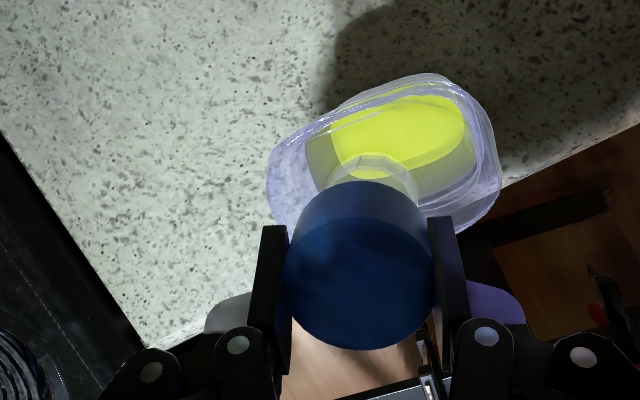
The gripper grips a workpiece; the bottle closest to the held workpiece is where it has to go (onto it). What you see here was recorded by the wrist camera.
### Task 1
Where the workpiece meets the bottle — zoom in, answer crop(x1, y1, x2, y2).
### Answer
crop(240, 110, 510, 380)
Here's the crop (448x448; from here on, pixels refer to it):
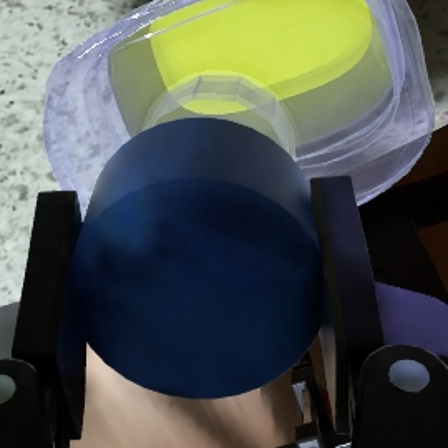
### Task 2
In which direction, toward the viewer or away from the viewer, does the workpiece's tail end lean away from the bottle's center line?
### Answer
Away
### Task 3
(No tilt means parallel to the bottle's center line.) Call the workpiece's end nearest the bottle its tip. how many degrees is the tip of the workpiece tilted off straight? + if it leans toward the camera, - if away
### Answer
+9.2°
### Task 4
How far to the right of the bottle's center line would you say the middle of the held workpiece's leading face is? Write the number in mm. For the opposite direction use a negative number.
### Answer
0.1
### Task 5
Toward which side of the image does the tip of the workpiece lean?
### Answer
Left
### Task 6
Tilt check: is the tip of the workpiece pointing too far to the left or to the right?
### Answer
left
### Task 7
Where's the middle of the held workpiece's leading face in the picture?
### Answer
(201, 218)
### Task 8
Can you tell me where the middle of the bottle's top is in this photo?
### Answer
(212, 173)
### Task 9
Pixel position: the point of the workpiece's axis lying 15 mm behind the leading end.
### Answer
(199, 260)
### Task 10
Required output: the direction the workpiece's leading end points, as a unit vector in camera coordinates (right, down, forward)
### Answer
[0.09, -0.42, 0.90]
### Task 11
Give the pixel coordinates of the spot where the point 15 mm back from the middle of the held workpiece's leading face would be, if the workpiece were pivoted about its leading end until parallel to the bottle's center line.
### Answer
(194, 246)
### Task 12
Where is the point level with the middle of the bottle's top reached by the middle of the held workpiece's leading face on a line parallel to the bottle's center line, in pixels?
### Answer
(212, 174)
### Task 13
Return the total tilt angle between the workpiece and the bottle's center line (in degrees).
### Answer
10.5
